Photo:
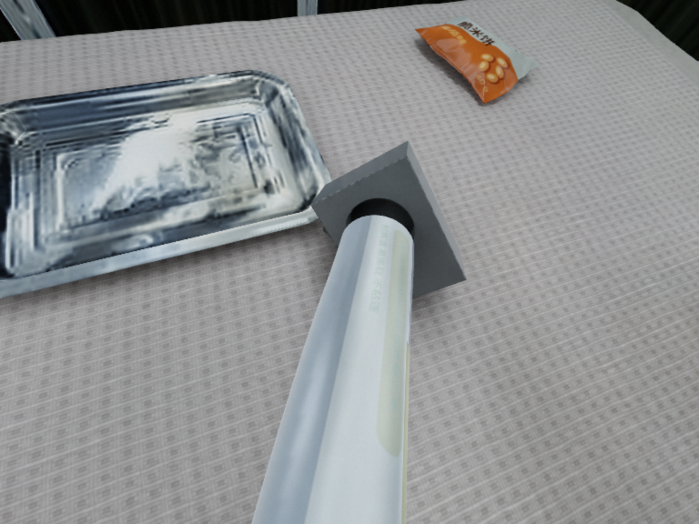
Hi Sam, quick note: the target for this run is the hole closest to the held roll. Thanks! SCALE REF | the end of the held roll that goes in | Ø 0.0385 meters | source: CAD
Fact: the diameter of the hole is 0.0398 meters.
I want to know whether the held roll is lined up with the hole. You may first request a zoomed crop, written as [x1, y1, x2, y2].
[200, 120, 600, 520]
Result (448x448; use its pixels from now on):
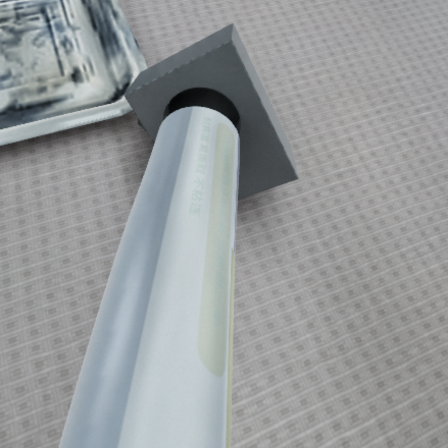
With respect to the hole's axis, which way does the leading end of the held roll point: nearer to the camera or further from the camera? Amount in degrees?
6.8° nearer
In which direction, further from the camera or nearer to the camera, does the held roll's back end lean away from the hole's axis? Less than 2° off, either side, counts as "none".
further
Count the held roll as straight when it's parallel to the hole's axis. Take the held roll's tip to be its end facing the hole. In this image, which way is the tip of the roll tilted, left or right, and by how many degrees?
Left, 1.8 degrees
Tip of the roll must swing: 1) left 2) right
2
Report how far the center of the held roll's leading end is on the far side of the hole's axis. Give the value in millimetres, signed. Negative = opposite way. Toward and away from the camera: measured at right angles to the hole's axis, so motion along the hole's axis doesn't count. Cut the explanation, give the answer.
-0.1
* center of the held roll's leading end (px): (198, 140)
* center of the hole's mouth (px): (201, 124)
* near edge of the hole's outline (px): (209, 87)
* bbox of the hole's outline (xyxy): [162, 87, 240, 158]
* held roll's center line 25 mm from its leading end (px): (193, 173)
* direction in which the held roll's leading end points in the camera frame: [0.15, -0.59, 0.79]
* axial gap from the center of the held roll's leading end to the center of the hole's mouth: 17.9 mm
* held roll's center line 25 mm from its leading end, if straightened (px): (192, 167)
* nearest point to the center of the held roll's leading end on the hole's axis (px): (197, 140)
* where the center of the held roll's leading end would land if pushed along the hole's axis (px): (201, 124)
